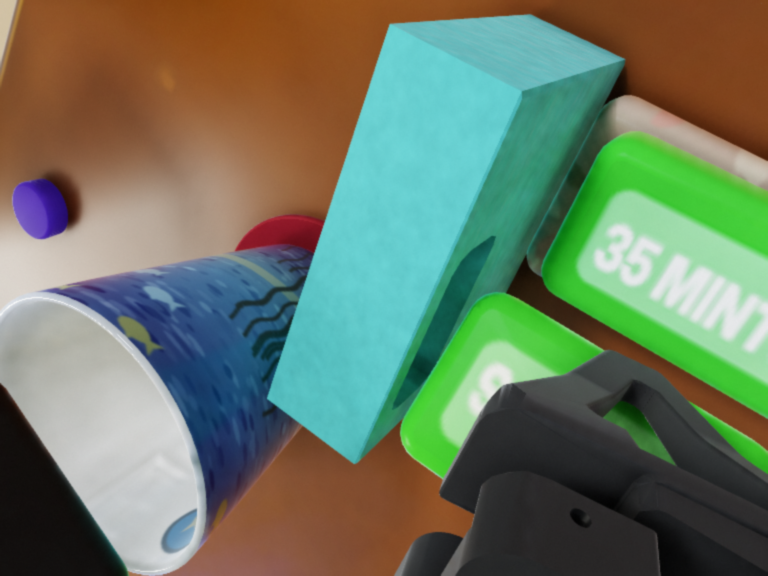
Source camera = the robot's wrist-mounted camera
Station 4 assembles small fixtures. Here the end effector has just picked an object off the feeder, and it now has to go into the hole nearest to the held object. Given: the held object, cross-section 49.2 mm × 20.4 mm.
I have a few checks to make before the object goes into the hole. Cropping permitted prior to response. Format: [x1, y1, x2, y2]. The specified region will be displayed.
[220, 136, 660, 576]
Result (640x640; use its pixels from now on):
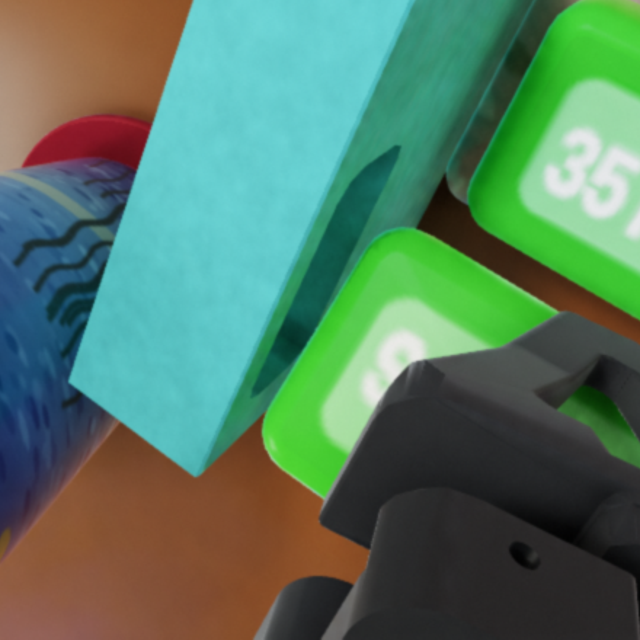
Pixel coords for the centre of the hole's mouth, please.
[324, 275]
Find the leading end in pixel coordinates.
[323, 328]
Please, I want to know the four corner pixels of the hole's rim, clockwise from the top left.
[349, 176], [409, 135], [303, 352], [242, 409]
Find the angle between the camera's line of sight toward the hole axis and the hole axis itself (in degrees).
78
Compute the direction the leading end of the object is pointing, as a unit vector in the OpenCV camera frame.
[-0.80, -0.51, 0.30]
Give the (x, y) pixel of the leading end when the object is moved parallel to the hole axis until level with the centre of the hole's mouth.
[300, 312]
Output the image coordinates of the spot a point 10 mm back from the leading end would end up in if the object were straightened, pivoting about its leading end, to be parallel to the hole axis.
[369, 358]
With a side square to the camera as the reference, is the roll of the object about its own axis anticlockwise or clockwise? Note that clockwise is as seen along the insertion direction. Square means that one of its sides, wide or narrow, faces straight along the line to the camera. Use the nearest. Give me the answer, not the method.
Anticlockwise
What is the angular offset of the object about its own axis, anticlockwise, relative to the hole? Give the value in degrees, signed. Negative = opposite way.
-28
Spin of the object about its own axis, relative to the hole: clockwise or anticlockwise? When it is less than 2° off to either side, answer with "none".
Clockwise
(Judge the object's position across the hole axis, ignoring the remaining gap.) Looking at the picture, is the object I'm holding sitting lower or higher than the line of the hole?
lower
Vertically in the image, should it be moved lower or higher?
Higher
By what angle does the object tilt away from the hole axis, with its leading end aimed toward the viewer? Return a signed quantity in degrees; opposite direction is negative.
0
